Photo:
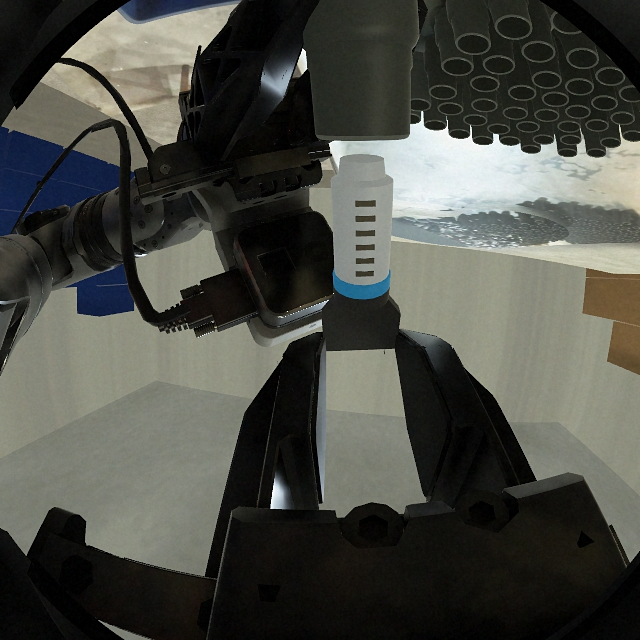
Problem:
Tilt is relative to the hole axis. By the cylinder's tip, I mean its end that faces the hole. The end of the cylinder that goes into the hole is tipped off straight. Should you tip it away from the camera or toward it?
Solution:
away
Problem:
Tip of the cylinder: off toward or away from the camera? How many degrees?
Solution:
Toward, 3°
